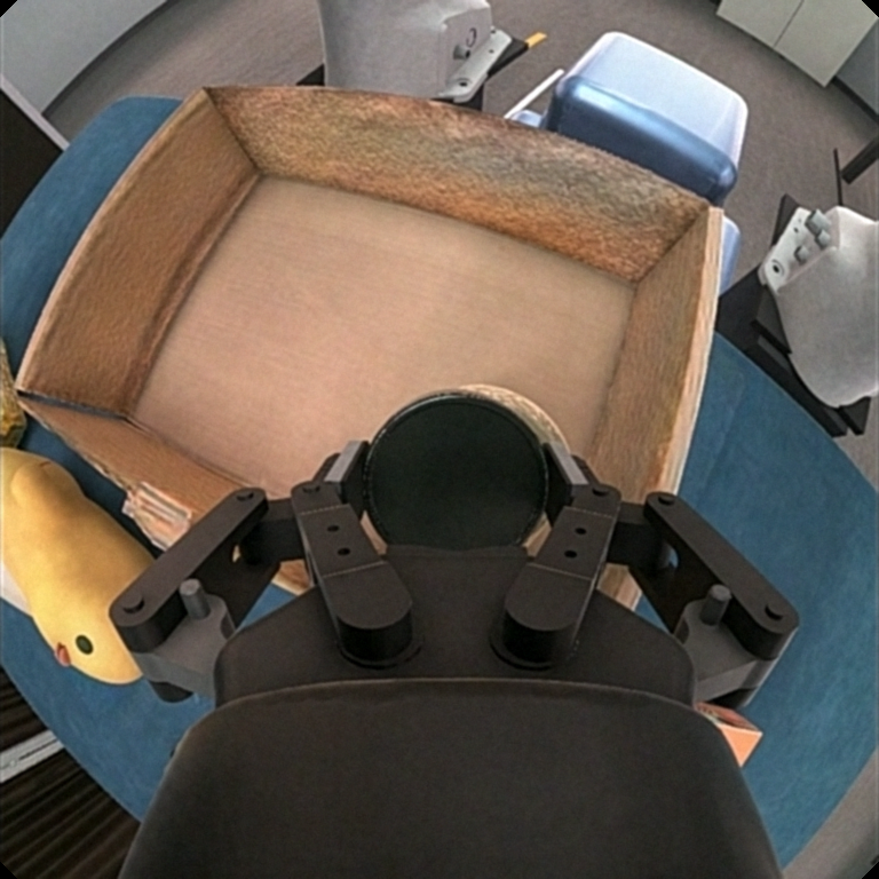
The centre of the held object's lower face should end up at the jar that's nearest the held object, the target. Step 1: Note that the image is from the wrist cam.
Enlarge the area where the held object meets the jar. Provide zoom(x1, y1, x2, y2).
zoom(270, 270, 650, 650)
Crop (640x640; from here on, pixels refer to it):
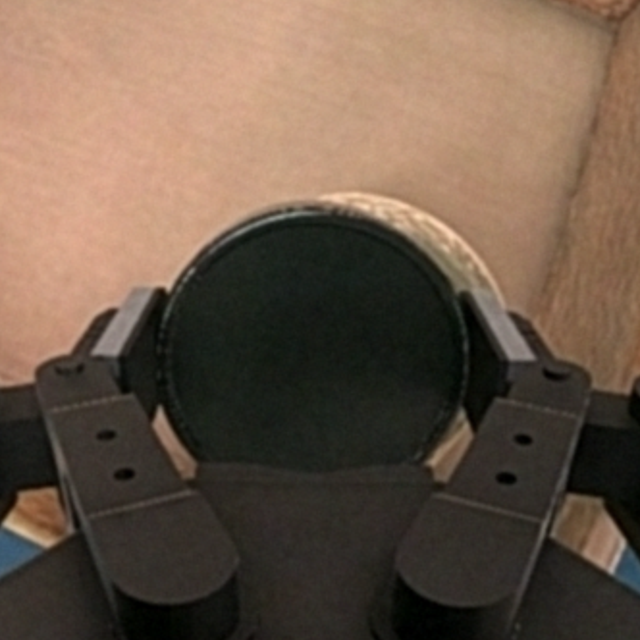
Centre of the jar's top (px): [374, 339]
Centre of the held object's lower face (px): [311, 346]
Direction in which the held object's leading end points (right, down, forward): [0.02, -0.21, 0.98]
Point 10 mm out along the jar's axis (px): [378, 337]
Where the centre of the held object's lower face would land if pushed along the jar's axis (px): [310, 348]
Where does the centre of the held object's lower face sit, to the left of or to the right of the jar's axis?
Left
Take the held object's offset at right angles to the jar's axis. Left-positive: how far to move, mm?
-16 mm
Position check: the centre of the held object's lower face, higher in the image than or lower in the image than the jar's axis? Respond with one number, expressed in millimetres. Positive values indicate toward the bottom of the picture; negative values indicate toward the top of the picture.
2
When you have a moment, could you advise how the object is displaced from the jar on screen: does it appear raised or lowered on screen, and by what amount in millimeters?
Lowered, 2 mm
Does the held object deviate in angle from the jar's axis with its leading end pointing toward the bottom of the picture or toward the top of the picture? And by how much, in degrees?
19° up
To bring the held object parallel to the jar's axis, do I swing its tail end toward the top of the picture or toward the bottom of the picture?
Up
